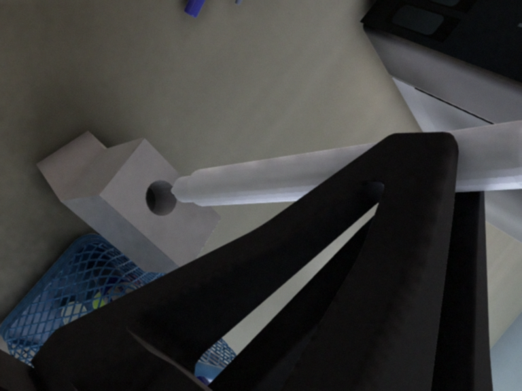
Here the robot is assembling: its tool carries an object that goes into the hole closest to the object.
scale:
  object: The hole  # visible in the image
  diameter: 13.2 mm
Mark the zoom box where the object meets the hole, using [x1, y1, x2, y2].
[100, 100, 260, 260]
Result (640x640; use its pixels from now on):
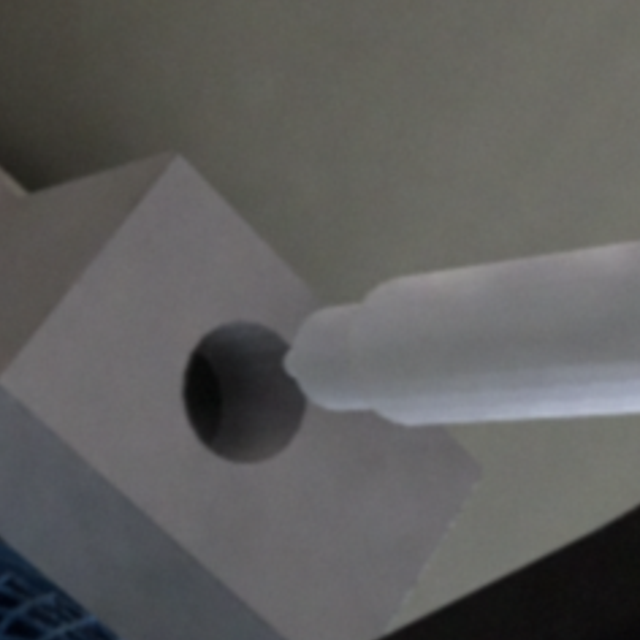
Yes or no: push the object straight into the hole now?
No. Swing the object's back end 2 deg away from the camera, pivoting on its leading end. Move the object 2.0 mm down in the image and 3.6 mm away from the camera. Then push it straight in.
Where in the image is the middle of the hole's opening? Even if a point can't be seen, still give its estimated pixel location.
(245, 392)
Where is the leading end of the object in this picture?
(290, 363)
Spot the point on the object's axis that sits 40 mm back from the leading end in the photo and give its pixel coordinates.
(588, 332)
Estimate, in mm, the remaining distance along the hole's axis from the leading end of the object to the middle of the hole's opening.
13.2 mm
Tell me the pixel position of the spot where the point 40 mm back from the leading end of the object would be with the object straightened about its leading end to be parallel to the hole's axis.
(603, 319)
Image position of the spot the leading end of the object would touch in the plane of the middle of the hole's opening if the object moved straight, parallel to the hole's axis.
(209, 375)
